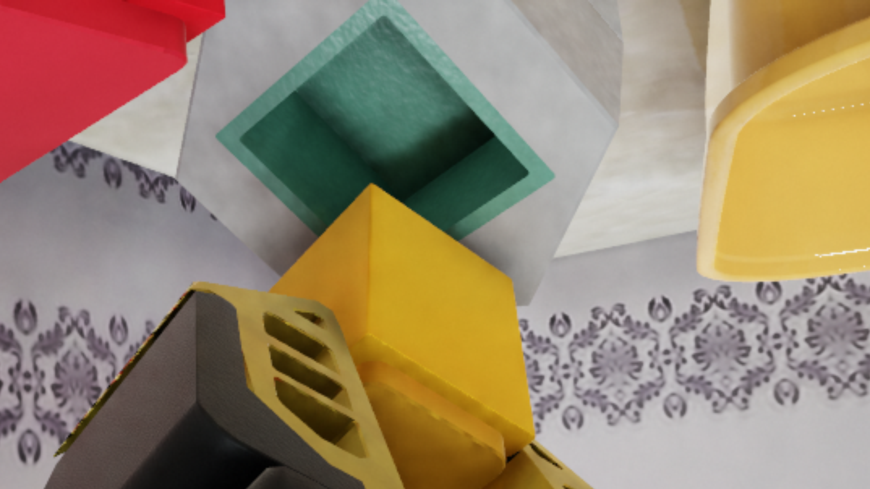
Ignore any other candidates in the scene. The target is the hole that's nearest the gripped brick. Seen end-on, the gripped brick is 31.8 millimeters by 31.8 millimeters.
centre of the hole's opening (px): (380, 155)
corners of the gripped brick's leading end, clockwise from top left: (371, 181), (513, 279), (397, 382), (259, 299)
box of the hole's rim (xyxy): [237, 13, 530, 275]
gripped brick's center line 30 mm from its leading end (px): (384, 409)
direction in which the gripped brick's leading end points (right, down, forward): [0.02, -0.61, 0.79]
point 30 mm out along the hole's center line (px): (340, 256)
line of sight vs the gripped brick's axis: 37.8°
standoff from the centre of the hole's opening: 7.1 mm
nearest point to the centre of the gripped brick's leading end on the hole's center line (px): (372, 177)
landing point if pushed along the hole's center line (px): (393, 266)

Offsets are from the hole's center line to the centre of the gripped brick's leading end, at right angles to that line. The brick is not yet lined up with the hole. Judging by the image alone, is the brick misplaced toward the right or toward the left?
Toward the right

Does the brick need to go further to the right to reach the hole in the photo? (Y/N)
N

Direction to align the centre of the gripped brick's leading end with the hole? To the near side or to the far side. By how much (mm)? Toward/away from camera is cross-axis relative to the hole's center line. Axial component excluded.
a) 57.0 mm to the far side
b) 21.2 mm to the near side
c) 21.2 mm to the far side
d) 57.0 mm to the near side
b

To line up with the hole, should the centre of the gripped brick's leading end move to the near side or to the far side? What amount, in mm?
near side, 21.2 mm

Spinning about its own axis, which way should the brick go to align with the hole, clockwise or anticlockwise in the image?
It should go clockwise.

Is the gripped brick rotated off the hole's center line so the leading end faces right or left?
left
